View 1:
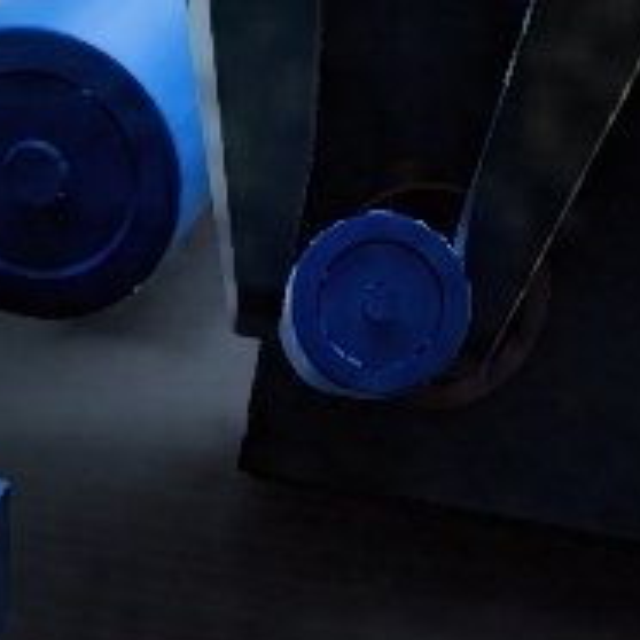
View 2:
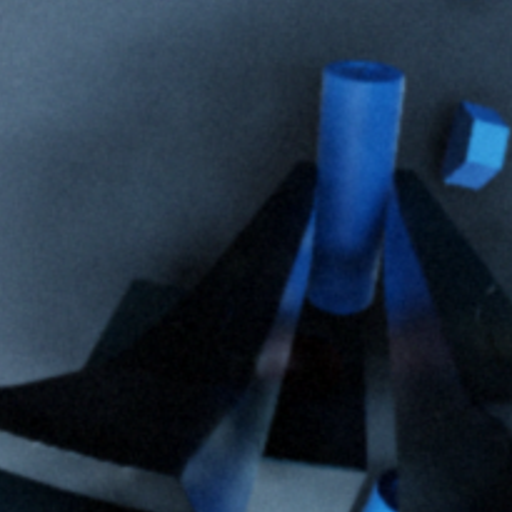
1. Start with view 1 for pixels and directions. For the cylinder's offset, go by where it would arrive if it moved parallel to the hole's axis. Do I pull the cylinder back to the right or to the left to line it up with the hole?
right
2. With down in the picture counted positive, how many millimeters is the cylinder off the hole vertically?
3 mm
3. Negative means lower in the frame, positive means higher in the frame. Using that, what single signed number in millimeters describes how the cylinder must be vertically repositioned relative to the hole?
+3 mm
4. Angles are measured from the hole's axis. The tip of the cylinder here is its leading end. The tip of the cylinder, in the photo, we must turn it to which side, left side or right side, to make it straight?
right
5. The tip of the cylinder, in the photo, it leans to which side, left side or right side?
left
